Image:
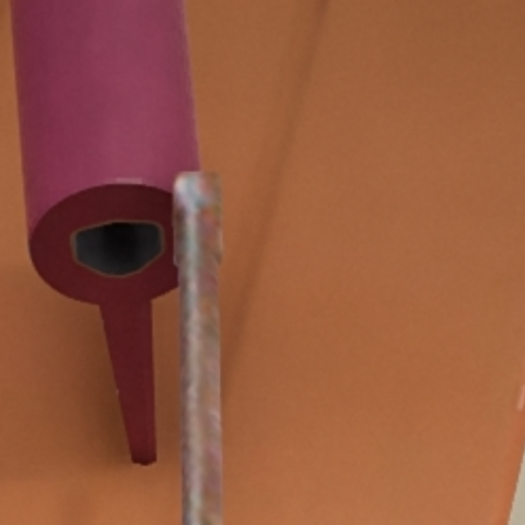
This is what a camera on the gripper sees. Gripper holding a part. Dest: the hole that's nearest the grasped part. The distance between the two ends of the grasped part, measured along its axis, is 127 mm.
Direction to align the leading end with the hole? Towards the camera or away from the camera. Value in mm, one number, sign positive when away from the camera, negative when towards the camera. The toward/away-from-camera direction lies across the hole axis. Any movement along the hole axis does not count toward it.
11.8
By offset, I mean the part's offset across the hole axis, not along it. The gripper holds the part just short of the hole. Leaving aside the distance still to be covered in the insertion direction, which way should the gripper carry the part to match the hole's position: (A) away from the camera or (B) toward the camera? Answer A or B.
A
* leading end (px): [196, 177]
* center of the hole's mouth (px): [118, 249]
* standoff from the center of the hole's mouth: 1.4 mm
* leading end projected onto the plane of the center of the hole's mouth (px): [195, 165]
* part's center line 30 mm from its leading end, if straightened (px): [222, 439]
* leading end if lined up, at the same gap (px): [119, 260]
